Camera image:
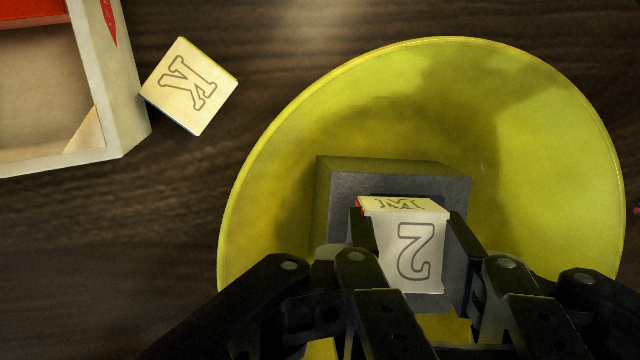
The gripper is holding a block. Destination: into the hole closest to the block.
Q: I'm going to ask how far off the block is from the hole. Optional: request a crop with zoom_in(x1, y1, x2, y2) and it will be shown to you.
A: zoom_in(280, 100, 530, 350)
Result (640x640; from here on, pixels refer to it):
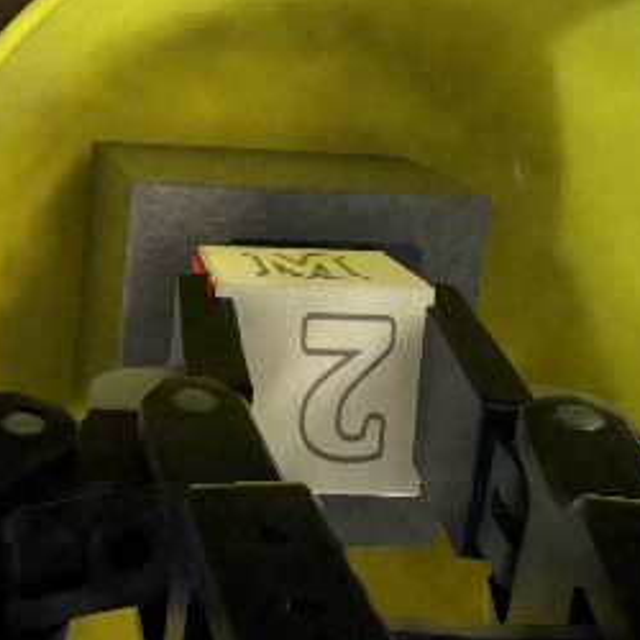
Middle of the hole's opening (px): (313, 338)
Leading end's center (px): (284, 337)
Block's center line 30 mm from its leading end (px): (320, 385)
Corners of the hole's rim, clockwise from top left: (223, 238), (424, 244), (396, 431), (202, 432)
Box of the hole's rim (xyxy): [202, 238, 424, 432]
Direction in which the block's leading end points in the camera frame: [0.00, -0.10, 0.99]
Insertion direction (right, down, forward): [-0.20, -0.23, 0.95]
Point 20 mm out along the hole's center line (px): (359, 381)
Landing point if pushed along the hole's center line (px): (259, 312)
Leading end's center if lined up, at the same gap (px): (342, 365)
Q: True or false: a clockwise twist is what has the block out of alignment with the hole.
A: False
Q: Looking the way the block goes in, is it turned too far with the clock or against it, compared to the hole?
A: Against it
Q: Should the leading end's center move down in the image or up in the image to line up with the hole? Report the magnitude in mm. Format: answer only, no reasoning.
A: Down, 5.6 mm
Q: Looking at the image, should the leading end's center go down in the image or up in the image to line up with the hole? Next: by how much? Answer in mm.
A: Down, 5.6 mm
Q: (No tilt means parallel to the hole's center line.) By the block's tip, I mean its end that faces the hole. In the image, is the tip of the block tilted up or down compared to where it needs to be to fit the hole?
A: down
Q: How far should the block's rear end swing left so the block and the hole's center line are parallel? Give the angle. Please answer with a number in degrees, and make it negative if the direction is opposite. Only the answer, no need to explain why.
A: -11
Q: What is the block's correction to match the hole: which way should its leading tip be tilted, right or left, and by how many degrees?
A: Left, 11 degrees
